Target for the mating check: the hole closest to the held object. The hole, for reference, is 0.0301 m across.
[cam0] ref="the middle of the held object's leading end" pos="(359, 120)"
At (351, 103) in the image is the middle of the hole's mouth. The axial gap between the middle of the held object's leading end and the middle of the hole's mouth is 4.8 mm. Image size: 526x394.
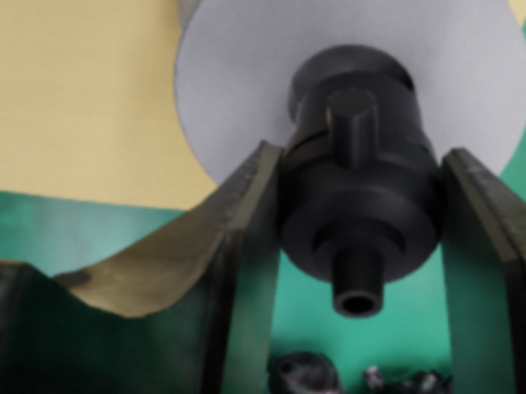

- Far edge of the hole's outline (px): (350, 157)
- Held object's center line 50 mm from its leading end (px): (357, 303)
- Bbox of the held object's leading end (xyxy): [296, 70, 421, 165]
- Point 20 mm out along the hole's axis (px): (350, 150)
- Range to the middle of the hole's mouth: 16.4 cm
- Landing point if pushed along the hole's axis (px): (359, 110)

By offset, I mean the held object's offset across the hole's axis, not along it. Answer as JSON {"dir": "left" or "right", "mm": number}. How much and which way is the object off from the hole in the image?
{"dir": "right", "mm": 2}

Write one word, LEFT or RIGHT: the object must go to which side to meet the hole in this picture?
LEFT

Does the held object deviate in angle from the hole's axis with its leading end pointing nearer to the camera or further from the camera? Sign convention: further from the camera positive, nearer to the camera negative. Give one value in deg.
-10

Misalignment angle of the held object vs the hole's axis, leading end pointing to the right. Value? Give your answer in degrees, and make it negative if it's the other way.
-1

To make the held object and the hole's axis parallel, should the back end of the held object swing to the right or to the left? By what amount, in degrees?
Left, 1°

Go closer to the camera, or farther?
Closer.

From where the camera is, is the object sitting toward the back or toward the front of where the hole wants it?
back
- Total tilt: 10°
